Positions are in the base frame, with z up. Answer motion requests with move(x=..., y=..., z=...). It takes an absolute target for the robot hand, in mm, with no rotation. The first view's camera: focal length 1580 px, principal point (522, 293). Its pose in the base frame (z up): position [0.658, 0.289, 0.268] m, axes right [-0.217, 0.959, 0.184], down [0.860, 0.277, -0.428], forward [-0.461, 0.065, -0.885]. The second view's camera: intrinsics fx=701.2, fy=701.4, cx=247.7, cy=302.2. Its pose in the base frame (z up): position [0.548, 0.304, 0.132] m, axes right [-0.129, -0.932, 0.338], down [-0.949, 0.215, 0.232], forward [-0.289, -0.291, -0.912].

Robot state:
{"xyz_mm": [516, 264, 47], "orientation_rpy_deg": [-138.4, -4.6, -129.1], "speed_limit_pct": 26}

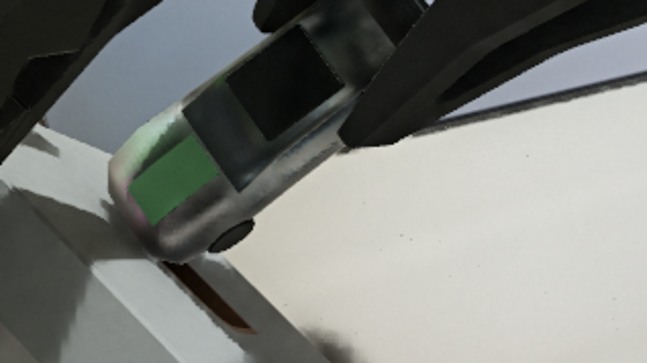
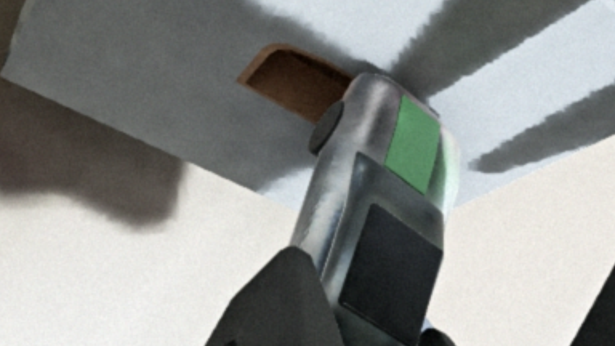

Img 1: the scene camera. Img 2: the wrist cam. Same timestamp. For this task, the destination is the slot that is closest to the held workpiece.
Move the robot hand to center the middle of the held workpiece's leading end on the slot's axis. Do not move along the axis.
move(x=518, y=275, z=40)
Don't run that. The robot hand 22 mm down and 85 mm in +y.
move(x=516, y=349, z=25)
